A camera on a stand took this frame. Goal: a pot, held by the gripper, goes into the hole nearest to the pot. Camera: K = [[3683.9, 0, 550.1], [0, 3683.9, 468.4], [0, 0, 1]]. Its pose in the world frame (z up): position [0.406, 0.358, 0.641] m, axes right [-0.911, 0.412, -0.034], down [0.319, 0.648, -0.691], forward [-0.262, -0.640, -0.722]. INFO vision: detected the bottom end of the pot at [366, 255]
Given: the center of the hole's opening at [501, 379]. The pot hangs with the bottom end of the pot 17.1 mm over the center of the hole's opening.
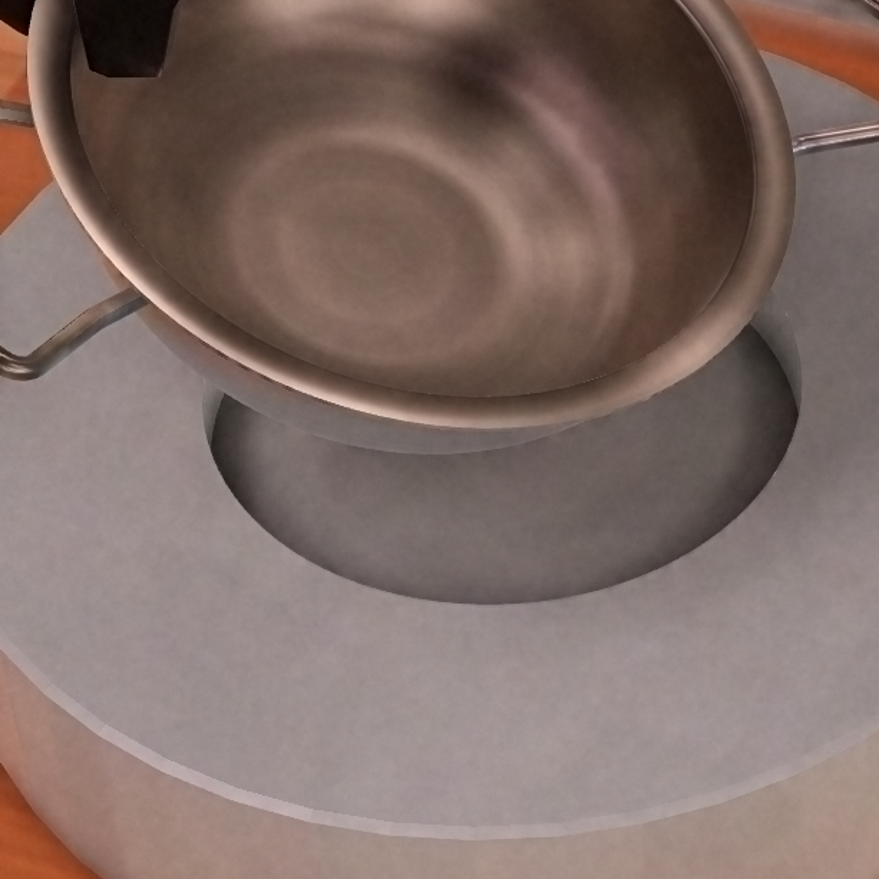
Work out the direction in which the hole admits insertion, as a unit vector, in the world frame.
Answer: [0.00, 0.00, -1.00]
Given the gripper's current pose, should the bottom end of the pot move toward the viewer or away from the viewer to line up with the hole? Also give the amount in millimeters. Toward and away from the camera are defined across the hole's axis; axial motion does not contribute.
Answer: Toward, 6.8 mm
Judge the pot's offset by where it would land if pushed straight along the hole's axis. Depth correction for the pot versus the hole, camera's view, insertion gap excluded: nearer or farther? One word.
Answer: nearer
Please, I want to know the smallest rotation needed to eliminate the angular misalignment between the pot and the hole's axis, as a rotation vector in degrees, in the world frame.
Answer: [14, 13, 0]
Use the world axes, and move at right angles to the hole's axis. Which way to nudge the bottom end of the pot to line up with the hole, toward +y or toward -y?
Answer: +y
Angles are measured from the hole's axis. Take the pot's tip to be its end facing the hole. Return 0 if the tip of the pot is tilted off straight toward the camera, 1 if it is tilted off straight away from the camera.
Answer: 1
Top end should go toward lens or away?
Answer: away
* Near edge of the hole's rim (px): [522, 603]
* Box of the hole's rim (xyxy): [202, 178, 801, 603]
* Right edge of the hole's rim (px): [801, 355]
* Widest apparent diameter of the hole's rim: 599 px
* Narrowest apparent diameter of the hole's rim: 423 px
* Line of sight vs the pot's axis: 41°
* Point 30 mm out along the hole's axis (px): [490, 206]
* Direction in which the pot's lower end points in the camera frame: [-0.26, 0.57, 0.78]
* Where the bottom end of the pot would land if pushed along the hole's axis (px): [375, 351]
